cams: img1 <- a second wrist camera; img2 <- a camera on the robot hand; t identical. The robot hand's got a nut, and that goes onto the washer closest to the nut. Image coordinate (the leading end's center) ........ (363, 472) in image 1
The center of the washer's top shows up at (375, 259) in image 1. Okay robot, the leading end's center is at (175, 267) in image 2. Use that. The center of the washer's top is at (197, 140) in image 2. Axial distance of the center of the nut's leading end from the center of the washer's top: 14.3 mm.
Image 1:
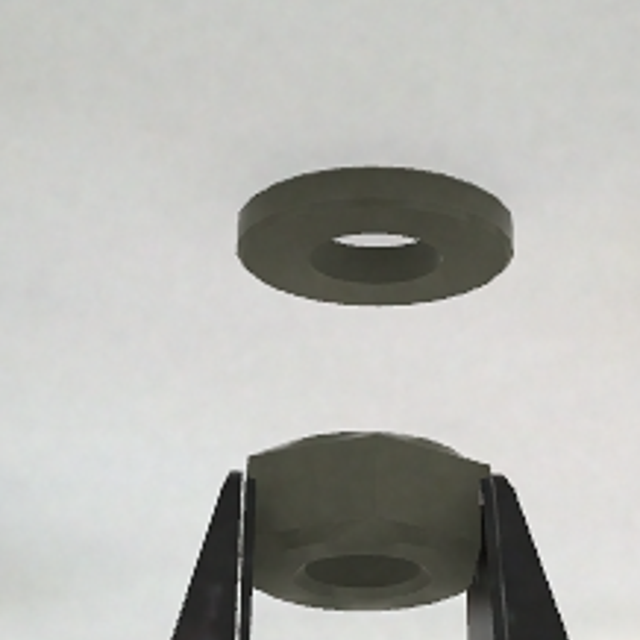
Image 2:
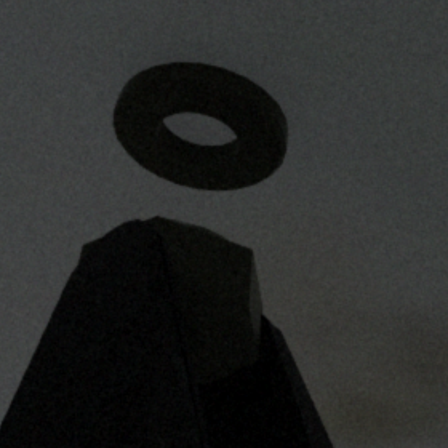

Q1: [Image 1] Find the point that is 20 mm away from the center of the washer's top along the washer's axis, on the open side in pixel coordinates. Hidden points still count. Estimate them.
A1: (373, 573)

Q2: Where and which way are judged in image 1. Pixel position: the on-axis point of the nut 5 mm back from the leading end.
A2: (363, 553)

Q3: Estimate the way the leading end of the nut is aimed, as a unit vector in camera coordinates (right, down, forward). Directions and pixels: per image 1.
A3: [-0.01, -0.88, 0.47]

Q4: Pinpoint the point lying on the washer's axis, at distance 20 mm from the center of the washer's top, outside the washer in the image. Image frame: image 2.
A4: (152, 340)

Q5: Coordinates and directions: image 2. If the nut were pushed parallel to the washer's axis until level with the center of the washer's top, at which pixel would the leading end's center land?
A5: (204, 131)

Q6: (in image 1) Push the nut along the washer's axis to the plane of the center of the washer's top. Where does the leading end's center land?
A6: (365, 250)

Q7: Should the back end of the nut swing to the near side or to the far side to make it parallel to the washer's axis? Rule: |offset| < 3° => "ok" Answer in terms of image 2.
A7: far side

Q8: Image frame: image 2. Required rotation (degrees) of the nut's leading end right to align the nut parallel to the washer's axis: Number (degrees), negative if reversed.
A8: 3

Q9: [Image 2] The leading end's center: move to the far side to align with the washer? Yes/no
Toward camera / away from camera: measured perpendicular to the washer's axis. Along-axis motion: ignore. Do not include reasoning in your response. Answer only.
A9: yes

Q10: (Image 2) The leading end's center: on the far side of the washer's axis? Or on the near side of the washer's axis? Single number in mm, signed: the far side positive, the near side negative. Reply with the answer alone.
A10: -2

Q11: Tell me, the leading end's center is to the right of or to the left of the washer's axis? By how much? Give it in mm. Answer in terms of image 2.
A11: 1 mm right

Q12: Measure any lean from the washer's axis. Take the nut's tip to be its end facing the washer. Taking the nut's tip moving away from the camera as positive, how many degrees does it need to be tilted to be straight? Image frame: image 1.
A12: -5°

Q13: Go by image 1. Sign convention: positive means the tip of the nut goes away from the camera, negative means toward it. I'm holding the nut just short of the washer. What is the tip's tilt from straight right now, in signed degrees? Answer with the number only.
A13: 5
